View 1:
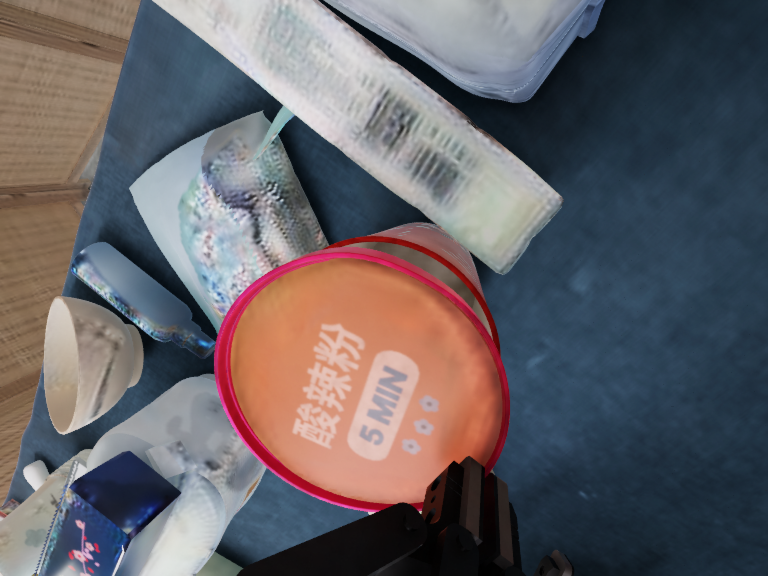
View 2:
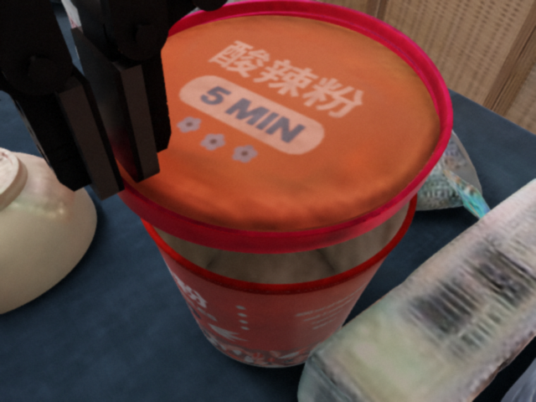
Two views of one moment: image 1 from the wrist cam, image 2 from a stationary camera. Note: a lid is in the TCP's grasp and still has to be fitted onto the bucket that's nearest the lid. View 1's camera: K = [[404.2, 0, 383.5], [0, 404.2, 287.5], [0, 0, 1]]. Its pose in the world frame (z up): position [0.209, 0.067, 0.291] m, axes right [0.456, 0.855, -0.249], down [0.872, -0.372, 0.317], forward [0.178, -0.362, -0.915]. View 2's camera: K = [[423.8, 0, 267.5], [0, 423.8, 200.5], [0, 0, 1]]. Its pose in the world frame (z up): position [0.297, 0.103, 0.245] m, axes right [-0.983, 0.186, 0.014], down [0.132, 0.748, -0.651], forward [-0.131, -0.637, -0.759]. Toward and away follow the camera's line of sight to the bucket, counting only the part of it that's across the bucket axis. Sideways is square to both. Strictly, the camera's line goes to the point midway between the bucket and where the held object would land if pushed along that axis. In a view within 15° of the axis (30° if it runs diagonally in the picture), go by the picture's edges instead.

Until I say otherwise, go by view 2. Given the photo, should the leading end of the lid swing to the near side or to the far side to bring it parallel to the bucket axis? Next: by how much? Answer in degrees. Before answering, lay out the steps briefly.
If it were straight, the lid would be seen about 52° from end-on
It's seen about 50° from end-on
Its tail end leans 52 - 50 = 2° to the near side, so its leading end points to the far side
=> 2° to the near side
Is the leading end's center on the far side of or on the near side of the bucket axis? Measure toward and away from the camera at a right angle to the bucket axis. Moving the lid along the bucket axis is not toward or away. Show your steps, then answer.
View 2: leading end at (269, 117), bucket at (276, 168)
View 1: leading end at (362, 383), bucket at (381, 352)
Let g be the gap along the axis, d the offset away from view 2's camera, and s the offset to the right in view 2
s ≈ -3.0 mm
In view 2 it looks 18.4 mm out along the axis: 0.71 g + 0.71 d + 0.01 s = 18.4
In view 1 it looks -0.9 mm across the axis (right is positive): -0.75 d - 0.66 s = -0.9
Solving: g = 22.1 mm, d = 3.8 mm
=> far side
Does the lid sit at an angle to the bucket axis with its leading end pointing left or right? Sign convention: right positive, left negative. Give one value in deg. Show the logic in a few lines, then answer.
Leading end at (269, 117)
10 mm back along its center line: (270, 95)
If it were straight, that would be at (270, 94)
The difference has a component of 0.5 px right
At about 2.85 px/mm, that's 0.5 / 2.85 = 0.2 mm
Its tail end leans asin(0.2 / 10) = 1° that way, so its leading end points left
=> -1
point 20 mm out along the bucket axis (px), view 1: (369, 373)
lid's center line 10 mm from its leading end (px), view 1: (355, 395)
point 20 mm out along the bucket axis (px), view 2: (277, 129)
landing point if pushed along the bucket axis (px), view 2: (268, 161)
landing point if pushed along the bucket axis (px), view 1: (375, 358)
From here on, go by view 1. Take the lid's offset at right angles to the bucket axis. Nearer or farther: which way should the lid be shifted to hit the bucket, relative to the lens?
Nearer
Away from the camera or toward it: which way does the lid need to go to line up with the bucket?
toward
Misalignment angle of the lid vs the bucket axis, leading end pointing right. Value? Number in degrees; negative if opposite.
0
